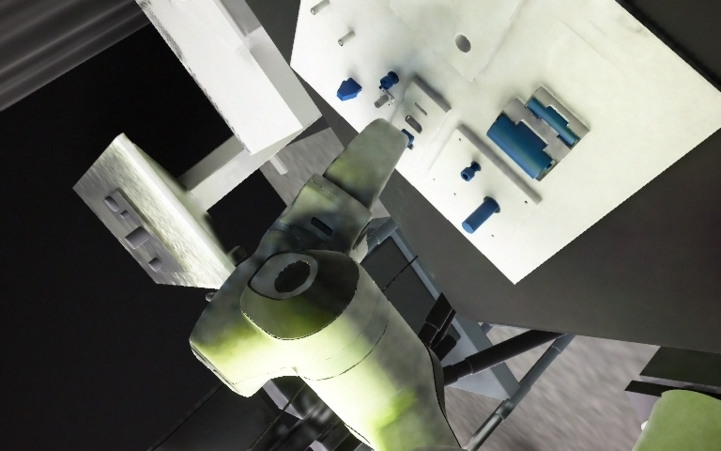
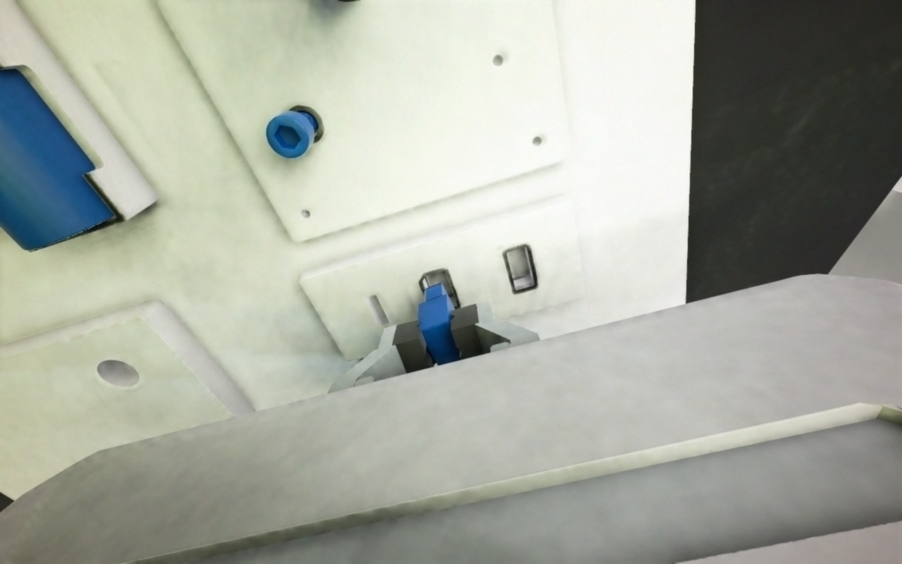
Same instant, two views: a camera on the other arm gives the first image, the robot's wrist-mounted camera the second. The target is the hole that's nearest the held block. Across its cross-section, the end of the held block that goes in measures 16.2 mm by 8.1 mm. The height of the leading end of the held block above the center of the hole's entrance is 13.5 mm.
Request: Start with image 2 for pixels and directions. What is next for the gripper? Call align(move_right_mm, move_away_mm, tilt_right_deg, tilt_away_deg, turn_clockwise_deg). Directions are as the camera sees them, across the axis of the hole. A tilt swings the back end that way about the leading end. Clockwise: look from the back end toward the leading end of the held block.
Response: align(0.0, 4.8, 1, 1, 6)
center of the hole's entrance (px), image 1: (413, 124)
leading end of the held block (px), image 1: (408, 134)
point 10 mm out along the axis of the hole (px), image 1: (407, 129)
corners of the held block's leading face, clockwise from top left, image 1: (403, 127), (414, 137), (413, 141), (402, 132)
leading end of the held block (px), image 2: (440, 301)
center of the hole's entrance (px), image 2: (439, 292)
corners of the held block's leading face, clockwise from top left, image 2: (422, 289), (441, 282), (456, 312), (438, 319)
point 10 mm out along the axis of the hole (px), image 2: (440, 305)
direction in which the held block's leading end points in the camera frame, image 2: [-0.05, -0.53, 0.85]
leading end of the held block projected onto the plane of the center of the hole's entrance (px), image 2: (438, 283)
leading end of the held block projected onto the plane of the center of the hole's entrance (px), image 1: (416, 127)
